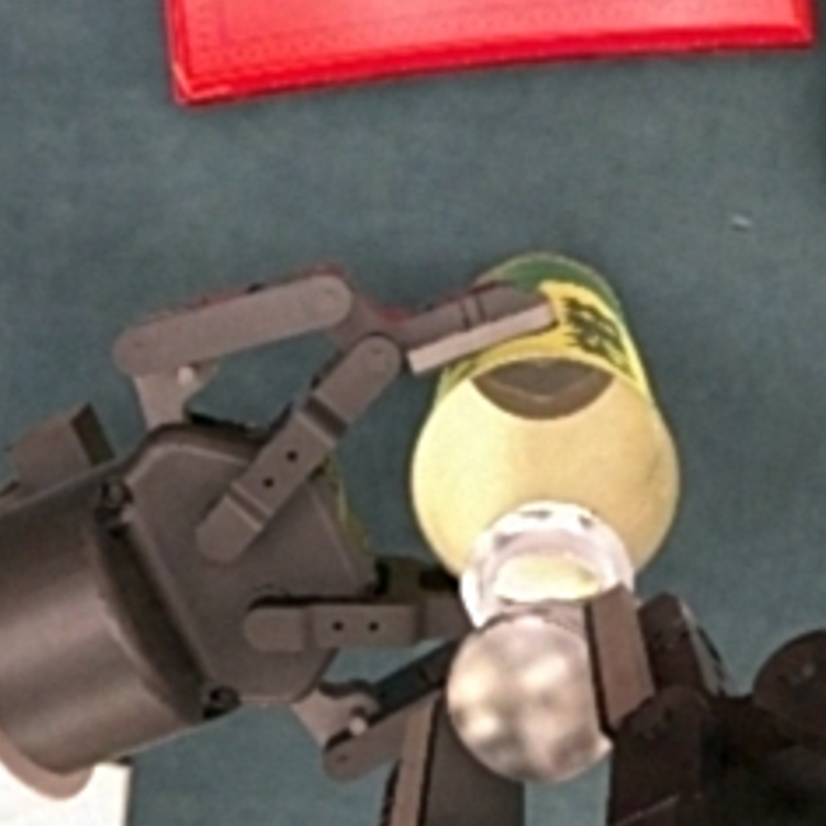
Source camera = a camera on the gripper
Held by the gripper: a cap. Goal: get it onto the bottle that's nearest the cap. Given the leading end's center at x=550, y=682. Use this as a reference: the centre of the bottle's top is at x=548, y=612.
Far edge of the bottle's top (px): x=551, y=671
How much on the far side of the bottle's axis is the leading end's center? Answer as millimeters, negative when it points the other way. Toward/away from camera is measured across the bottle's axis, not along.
-0.1
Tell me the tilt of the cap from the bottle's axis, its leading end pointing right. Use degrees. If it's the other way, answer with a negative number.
13
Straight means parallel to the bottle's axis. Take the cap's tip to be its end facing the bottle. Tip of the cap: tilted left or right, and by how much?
Right by 13°
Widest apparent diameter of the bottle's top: 138 px
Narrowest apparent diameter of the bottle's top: 122 px
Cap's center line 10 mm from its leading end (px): x=535, y=695
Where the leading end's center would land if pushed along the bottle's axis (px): x=546, y=611
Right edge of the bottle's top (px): x=618, y=608
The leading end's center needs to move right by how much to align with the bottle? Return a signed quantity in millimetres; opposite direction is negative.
0.3
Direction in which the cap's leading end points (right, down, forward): [0.21, -0.05, 0.98]
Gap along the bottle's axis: 24.0 mm
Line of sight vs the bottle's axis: 28°
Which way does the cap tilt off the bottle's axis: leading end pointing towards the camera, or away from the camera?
Away
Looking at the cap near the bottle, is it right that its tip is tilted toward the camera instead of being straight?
No
